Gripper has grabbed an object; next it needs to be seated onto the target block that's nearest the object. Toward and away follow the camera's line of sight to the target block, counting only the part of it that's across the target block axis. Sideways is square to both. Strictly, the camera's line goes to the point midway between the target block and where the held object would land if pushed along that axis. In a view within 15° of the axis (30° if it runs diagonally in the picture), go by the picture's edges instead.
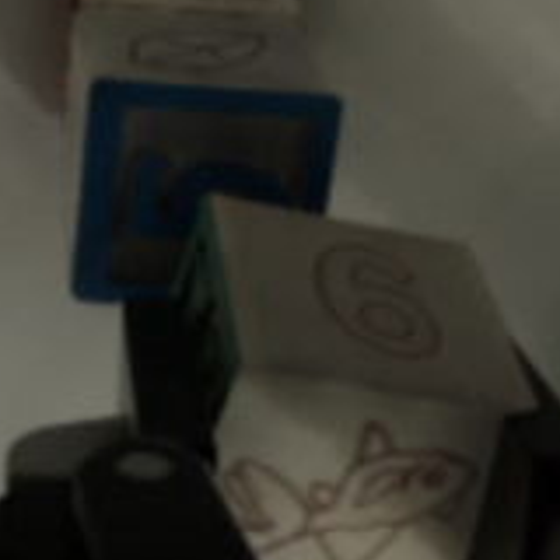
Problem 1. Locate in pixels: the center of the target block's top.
(203, 202)
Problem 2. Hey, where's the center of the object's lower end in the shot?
(295, 317)
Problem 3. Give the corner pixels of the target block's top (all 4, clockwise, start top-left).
(89, 78), (348, 95), (310, 318), (67, 303)
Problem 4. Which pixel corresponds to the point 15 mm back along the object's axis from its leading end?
(317, 404)
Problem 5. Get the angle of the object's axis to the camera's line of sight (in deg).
39
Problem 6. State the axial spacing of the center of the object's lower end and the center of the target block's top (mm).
9.5
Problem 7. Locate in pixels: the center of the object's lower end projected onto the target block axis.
(214, 237)
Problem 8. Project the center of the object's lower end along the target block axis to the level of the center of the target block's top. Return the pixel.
(281, 280)
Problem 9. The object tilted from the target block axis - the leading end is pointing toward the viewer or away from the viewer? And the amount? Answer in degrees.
8° toward
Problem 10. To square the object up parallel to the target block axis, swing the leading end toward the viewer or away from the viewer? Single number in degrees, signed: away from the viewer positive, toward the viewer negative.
8
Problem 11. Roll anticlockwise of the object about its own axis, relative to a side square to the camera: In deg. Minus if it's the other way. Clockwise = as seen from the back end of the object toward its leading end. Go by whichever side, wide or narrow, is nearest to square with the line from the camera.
-30
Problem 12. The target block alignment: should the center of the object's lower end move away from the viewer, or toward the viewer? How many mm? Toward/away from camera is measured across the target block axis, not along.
13.2 mm toward
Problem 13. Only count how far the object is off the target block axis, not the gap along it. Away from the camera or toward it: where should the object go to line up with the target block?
Toward it
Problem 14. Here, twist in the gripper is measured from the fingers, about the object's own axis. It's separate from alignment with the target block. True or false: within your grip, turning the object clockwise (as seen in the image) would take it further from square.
True
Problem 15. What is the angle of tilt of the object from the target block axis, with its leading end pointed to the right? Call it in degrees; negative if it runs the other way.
4
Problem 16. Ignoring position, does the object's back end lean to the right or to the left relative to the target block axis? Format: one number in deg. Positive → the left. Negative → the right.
4
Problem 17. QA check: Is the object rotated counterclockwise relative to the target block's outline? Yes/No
No
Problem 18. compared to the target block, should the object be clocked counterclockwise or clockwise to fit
counterclockwise
